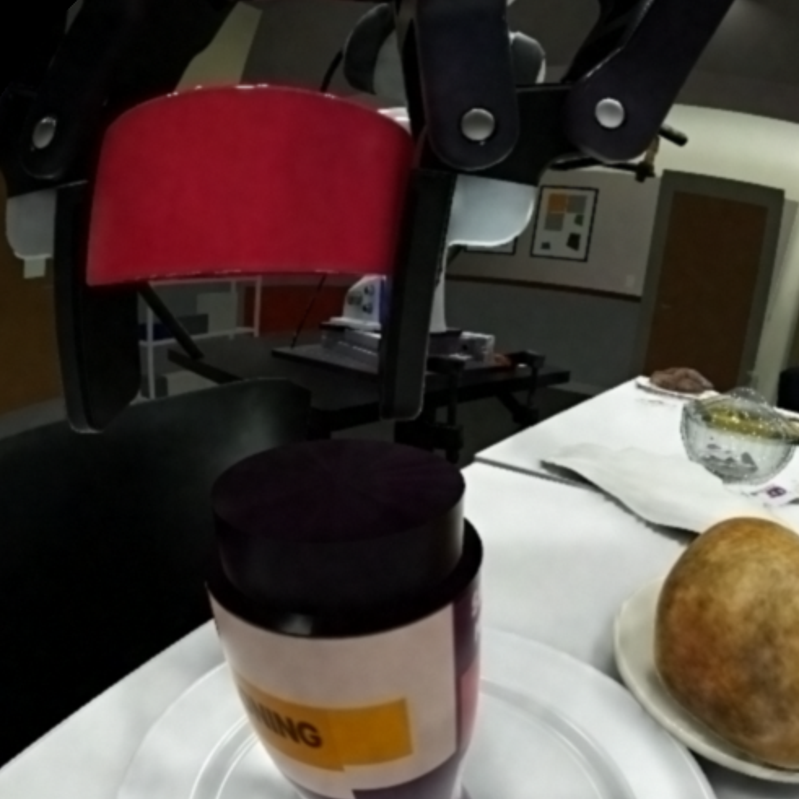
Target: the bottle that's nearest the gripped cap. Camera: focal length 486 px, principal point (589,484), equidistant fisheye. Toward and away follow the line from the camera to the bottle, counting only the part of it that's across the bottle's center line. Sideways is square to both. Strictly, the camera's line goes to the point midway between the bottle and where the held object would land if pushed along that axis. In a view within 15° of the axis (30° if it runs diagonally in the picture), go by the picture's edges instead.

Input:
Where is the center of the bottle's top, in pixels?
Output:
(337,478)
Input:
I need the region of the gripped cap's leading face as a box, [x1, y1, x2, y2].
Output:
[86, 270, 394, 285]
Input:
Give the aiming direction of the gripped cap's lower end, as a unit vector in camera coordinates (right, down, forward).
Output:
[-0.16, 0.92, 0.36]
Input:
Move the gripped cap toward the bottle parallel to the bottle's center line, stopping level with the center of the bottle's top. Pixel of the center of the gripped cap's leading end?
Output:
(243,470)
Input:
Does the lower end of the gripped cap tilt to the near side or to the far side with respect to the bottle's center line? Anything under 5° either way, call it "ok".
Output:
ok
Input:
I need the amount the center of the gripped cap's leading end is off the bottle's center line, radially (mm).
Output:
17.5 mm
